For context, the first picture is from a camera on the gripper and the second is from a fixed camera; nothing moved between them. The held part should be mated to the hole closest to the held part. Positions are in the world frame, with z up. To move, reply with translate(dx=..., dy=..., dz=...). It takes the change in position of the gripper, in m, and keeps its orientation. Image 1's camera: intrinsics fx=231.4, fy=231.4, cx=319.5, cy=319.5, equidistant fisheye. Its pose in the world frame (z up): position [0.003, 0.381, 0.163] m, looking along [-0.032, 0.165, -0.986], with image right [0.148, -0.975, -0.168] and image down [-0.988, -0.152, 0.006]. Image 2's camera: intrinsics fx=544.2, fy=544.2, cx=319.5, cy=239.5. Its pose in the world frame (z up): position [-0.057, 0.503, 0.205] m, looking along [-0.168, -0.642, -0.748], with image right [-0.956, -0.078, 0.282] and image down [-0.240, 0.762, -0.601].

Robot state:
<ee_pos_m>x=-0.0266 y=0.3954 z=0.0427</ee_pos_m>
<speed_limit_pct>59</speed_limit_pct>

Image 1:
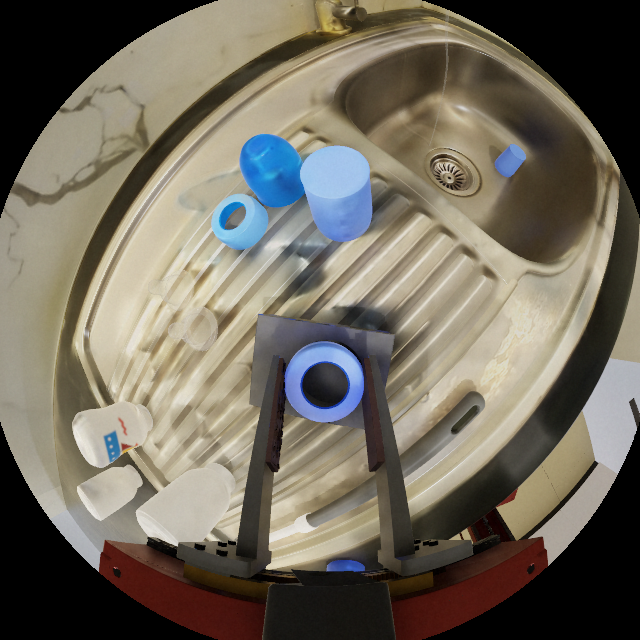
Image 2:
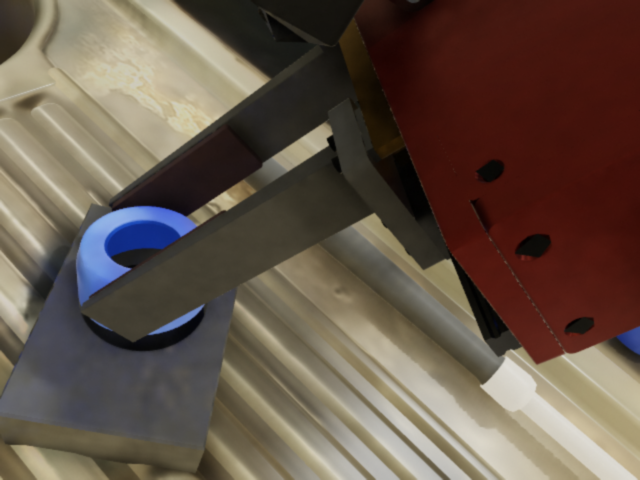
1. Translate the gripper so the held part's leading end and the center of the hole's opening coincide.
translate(dx=0.0001, dy=-0.0012, dz=-0.0073)
